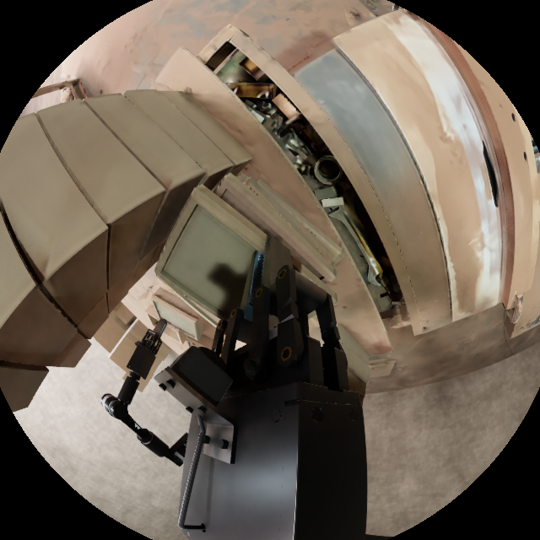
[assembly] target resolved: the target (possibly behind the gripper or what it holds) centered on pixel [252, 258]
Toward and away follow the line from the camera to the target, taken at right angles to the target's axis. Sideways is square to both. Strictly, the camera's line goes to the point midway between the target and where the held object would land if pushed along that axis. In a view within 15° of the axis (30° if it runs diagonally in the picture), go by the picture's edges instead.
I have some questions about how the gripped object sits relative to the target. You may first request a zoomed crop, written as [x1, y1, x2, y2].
[120, 120, 380, 380]
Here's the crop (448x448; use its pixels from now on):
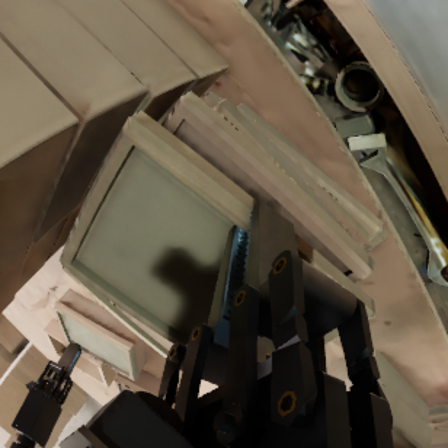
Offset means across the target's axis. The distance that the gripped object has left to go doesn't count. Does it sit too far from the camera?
No.
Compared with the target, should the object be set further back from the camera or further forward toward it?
Further back
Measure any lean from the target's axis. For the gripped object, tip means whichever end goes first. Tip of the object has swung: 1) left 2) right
1
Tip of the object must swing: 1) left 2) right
2
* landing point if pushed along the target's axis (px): (232, 234)
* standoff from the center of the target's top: 46.2 mm
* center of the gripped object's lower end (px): (205, 275)
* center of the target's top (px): (228, 238)
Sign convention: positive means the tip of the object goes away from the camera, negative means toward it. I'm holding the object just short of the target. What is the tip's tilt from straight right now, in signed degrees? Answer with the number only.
7
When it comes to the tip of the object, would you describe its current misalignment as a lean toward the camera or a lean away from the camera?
Away
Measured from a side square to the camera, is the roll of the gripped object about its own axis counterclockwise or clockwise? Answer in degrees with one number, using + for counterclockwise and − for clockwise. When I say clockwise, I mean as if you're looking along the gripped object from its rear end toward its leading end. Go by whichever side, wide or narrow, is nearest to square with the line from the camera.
-16
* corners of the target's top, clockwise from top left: (179, 99), (370, 274), (262, 333), (115, 211)
